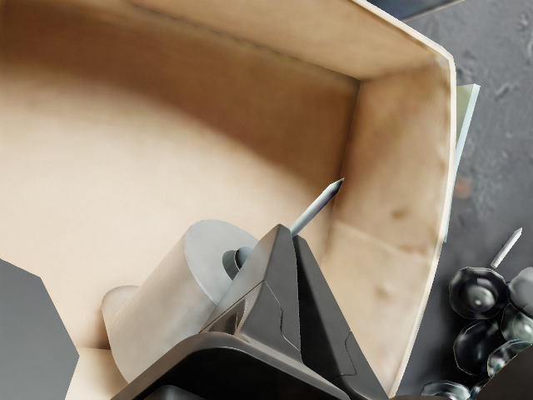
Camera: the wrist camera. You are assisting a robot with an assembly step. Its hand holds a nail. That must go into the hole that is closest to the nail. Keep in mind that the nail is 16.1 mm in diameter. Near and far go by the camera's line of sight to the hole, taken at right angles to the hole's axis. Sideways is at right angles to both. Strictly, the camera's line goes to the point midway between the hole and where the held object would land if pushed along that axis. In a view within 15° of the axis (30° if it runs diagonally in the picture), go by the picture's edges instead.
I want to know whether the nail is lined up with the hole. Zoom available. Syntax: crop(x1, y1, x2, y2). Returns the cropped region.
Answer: crop(160, 110, 340, 290)
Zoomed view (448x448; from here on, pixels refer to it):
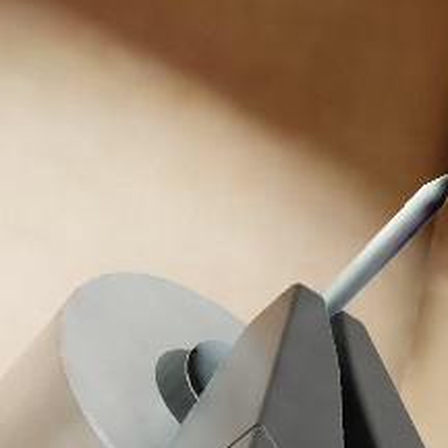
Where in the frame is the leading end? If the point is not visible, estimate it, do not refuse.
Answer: [235, 399]
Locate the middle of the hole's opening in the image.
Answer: [212, 402]
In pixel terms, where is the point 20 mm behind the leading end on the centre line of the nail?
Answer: [337, 290]
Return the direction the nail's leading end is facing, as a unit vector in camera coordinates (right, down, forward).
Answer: [-0.61, 0.68, 0.40]
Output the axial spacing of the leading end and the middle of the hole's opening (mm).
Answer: 3
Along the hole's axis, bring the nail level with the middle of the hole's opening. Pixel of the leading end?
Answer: [221, 412]
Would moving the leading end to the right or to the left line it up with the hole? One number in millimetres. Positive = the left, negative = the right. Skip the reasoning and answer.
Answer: 2
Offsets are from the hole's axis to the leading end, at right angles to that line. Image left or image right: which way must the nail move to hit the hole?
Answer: Image left
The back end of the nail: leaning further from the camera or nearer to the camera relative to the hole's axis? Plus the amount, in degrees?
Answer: 1° further
